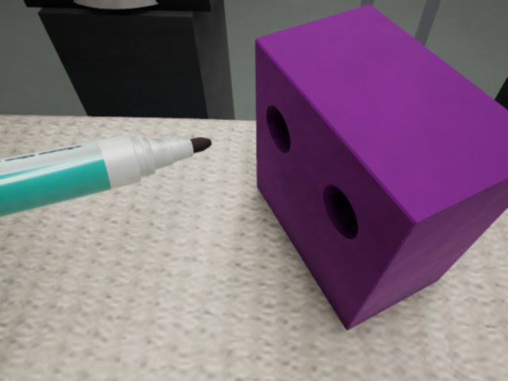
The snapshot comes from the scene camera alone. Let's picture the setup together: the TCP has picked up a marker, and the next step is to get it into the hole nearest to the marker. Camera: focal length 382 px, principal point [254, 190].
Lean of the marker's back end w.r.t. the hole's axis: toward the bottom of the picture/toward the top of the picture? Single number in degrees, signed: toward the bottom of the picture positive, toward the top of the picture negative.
-7
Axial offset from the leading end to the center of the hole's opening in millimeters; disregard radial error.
26 mm
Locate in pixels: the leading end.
[210, 141]
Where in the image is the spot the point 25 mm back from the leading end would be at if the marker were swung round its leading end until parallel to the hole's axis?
[141, 167]
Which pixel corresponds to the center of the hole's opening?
[277, 129]
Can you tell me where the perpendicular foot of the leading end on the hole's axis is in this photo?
[213, 153]
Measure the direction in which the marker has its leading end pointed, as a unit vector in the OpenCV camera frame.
[0.88, -0.25, 0.39]
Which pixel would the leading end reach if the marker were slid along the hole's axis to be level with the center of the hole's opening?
[276, 118]
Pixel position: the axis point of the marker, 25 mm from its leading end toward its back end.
[139, 157]
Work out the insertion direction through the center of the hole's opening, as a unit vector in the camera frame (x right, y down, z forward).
[0.90, -0.37, 0.25]
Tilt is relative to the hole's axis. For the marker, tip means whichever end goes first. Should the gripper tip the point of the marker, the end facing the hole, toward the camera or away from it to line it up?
Toward the camera
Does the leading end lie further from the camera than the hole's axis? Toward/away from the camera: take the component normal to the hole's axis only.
No
